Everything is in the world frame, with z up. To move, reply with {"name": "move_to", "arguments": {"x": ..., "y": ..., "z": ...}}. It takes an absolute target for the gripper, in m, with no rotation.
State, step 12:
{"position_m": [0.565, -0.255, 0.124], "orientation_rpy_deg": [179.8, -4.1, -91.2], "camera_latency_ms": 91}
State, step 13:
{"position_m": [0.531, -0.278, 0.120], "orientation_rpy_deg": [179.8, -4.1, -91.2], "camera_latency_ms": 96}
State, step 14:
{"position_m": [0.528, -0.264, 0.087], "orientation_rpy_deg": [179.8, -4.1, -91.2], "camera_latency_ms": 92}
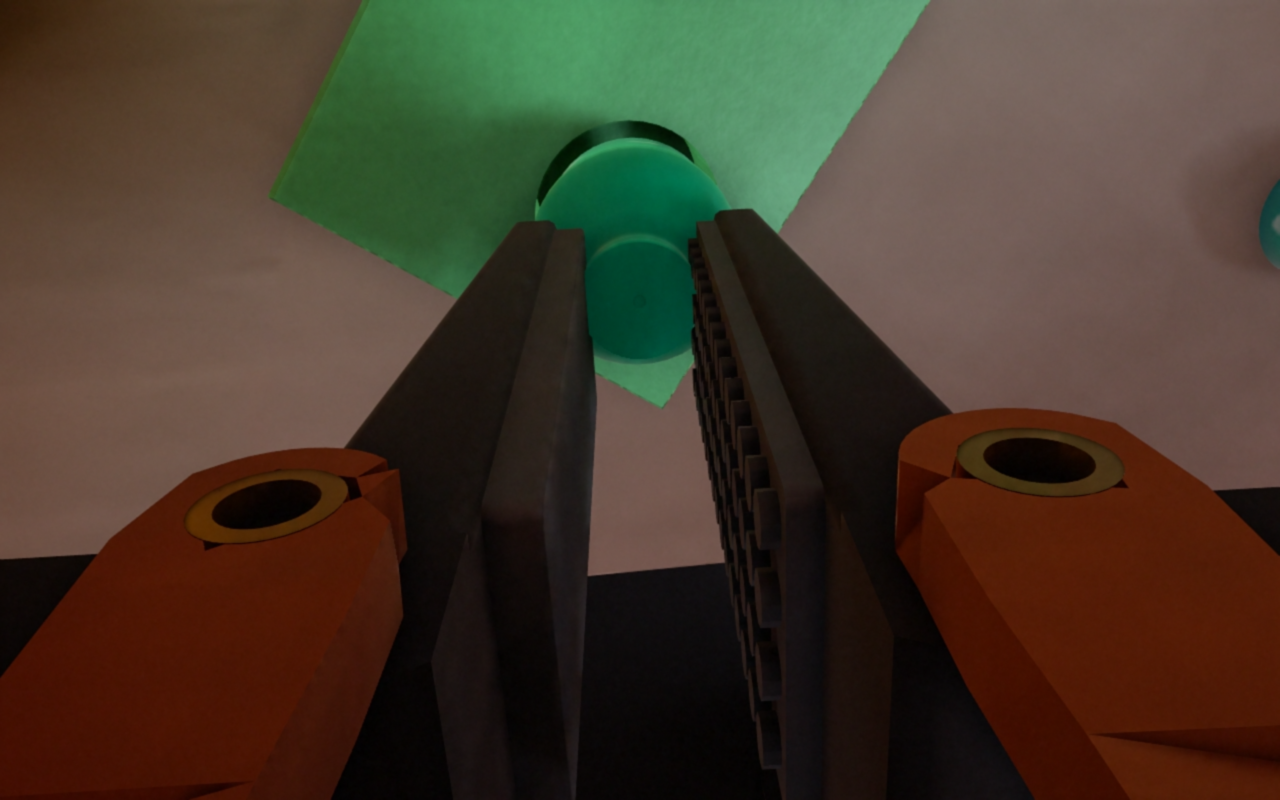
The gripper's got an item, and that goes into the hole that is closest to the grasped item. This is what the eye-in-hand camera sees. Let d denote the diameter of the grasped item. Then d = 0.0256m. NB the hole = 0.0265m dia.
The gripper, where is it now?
[0.528, -0.264, 0.087]

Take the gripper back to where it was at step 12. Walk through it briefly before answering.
Now at [0.528, -0.264, 0.087]
Move by [0.037, 0.009, 0.037]
x: 0.528 + 0.037 = 0.565
y: -0.264 + 0.009 = -0.255
z: 0.087 + 0.037 = 0.124
=> {"name": "move_to", "arguments": {"x": 0.565, "y": -0.255, "z": 0.124}}
